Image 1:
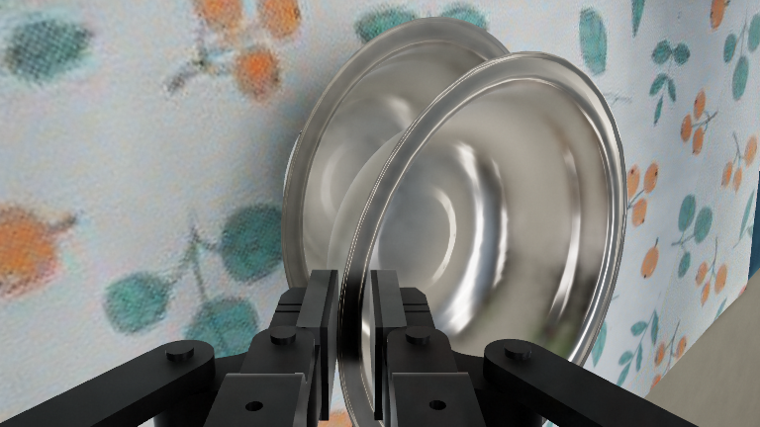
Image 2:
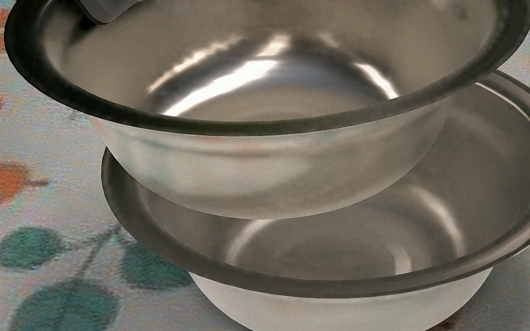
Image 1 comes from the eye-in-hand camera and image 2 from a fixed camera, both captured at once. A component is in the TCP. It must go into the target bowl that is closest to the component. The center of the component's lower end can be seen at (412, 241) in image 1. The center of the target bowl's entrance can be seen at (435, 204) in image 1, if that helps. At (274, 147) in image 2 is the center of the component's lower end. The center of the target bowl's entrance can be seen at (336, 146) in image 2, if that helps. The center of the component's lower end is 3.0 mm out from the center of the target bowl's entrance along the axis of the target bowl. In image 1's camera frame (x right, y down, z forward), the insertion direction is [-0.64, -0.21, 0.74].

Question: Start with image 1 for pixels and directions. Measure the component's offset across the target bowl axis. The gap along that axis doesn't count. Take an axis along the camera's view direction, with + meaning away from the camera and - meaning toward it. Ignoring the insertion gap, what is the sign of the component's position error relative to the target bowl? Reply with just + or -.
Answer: -

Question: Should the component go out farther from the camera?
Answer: Yes

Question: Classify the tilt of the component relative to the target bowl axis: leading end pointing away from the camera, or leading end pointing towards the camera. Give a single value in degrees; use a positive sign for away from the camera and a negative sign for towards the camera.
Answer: -0.1
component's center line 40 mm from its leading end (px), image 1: (501, 273)
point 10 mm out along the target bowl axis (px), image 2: (336, 115)
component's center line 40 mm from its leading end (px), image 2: (266, 17)
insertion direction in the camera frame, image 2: [0.05, 0.84, 0.54]
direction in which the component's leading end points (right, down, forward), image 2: [0.05, 0.84, 0.55]
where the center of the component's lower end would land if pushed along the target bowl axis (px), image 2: (274, 156)
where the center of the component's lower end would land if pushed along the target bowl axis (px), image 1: (407, 239)
